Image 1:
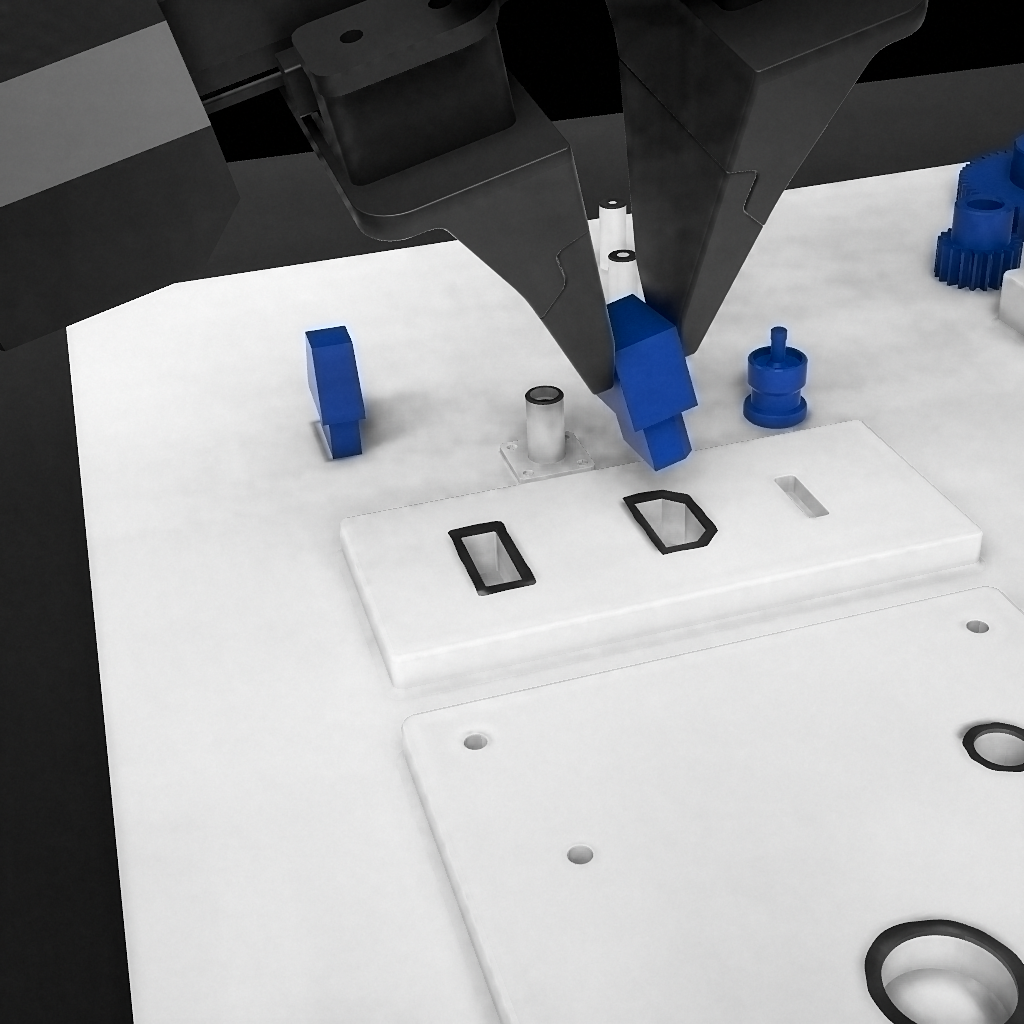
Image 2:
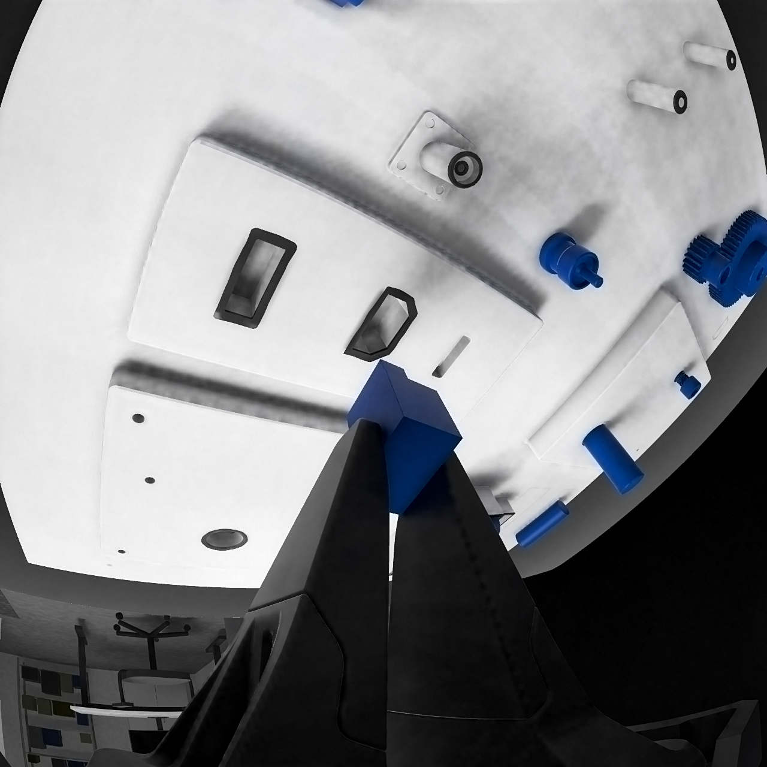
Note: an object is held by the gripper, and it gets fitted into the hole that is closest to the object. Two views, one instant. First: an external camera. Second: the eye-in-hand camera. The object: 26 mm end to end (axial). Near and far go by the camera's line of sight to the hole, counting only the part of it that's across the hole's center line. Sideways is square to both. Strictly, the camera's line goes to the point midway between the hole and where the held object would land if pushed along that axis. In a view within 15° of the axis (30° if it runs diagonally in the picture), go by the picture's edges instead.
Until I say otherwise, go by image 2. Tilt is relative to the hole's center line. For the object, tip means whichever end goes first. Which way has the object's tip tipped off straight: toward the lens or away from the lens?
Away from the lens, by 14.5°.
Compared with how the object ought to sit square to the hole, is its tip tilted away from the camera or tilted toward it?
Away from the camera
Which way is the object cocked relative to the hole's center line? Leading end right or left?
right
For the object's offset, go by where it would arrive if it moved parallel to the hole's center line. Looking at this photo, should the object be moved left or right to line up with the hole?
It should be moved right.
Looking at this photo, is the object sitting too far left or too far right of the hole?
It's sitting too far left.
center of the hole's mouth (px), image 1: (672, 518)
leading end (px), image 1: (659, 446)
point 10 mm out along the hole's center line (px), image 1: (672, 474)
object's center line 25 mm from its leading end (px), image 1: (623, 326)
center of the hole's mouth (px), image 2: (384, 328)
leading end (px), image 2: (378, 394)
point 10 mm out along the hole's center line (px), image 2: (397, 350)
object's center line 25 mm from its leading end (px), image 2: (401, 468)
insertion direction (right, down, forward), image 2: [-0.32, -0.65, 0.69]
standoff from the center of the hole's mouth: 21.0 mm
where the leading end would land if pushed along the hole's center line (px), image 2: (354, 342)
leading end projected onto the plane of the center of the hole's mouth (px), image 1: (658, 542)
